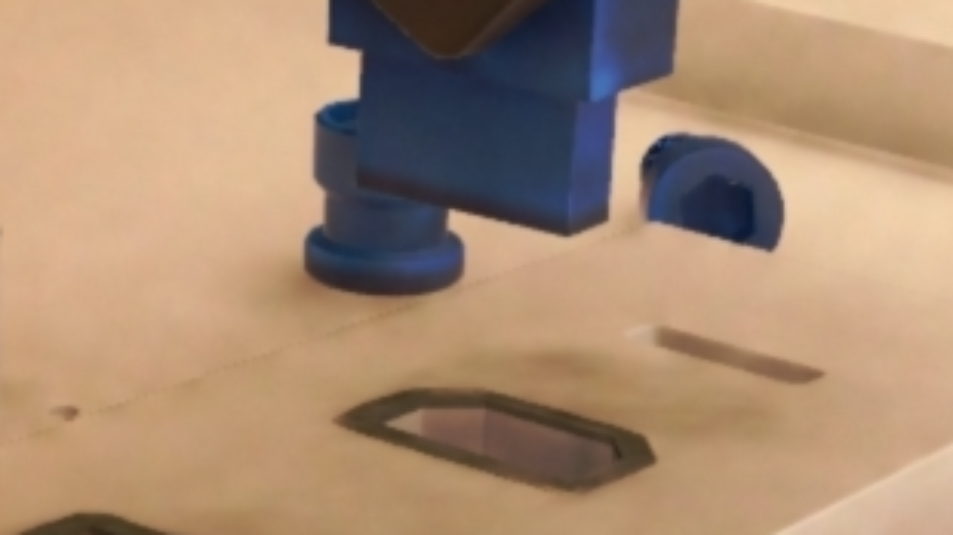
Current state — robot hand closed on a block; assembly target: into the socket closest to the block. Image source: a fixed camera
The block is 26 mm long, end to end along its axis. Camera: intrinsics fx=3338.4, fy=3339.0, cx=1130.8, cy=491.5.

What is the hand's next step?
Move the block 1.9 mm right and 2.1 mm to the far side. Then push it straight in.
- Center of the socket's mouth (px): [508, 433]
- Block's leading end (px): [493, 199]
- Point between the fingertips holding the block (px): [478, 13]
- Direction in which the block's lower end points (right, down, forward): [-0.12, 0.93, 0.34]
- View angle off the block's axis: 73.8°
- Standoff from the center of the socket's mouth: 18.6 mm
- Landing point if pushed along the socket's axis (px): [482, 442]
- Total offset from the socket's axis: 2.8 mm
